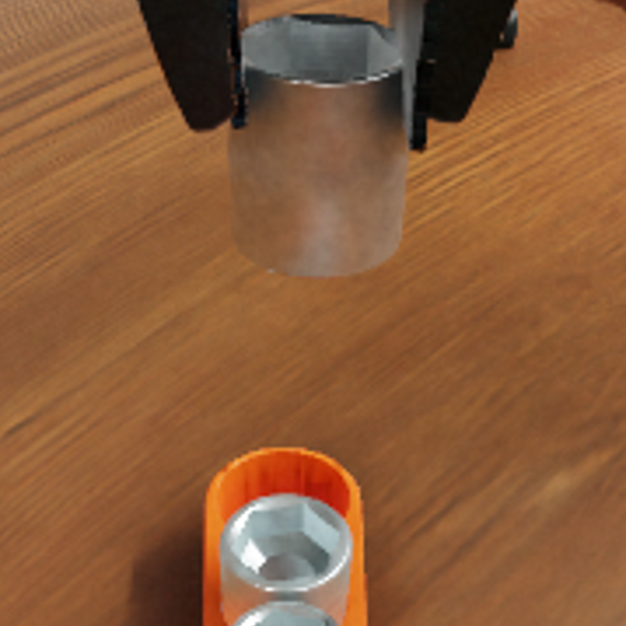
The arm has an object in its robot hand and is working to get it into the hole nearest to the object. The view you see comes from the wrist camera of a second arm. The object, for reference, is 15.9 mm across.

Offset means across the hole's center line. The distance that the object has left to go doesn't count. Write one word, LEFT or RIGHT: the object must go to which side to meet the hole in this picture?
LEFT
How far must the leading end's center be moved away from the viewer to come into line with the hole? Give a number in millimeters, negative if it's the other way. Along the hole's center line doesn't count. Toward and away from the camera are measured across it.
2.3
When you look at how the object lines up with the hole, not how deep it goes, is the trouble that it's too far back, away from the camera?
No
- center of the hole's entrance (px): (282, 496)
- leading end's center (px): (316, 234)
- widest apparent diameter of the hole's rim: 132 px
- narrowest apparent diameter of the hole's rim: 94 px
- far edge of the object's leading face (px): (315, 192)
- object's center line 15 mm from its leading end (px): (320, 99)
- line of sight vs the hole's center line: 43.2°
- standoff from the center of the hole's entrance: 39.8 mm
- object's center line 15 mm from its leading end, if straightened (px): (319, 98)
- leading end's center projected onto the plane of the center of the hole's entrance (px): (309, 510)
